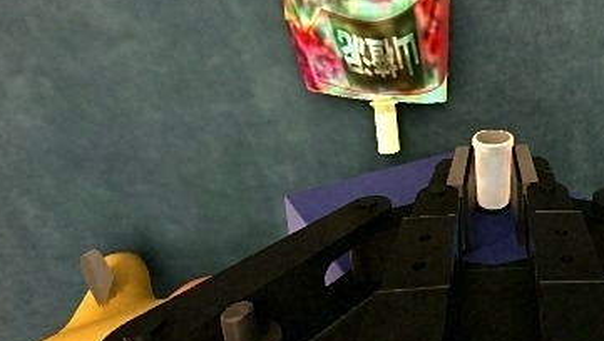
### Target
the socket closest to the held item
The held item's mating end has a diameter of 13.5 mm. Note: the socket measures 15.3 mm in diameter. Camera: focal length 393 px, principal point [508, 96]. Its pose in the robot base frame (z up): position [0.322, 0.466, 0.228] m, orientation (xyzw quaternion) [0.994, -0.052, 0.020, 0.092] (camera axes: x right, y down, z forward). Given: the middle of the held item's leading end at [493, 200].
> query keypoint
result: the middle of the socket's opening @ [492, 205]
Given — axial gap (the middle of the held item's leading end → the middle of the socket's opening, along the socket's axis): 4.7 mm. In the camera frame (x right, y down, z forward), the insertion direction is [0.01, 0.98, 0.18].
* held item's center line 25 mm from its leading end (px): [493, 143]
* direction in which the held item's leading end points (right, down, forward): [-0.01, 0.95, 0.32]
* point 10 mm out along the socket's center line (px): [491, 182]
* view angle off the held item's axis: 56 deg
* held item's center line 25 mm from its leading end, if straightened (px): [491, 140]
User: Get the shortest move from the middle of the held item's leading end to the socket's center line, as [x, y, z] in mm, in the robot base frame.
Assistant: [-0.5, 0.0, -5.4]
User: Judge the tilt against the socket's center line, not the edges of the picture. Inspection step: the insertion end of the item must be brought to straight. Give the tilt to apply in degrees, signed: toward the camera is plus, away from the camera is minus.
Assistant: 8°
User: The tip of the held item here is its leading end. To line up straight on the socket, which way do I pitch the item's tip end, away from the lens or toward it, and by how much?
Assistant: Toward the lens, 8°
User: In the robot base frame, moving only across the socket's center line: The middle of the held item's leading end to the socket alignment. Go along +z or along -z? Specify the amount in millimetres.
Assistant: -z, 5.4 mm
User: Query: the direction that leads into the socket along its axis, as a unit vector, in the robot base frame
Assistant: [-0.09, -1.00, 0.00]
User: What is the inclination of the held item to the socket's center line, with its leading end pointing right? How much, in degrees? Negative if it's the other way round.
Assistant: -1
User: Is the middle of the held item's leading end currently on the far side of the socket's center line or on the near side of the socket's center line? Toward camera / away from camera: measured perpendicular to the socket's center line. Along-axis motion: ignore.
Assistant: near side
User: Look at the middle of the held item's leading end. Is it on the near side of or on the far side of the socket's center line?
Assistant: near side
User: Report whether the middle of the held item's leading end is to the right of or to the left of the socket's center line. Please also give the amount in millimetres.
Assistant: right, 0.5 mm
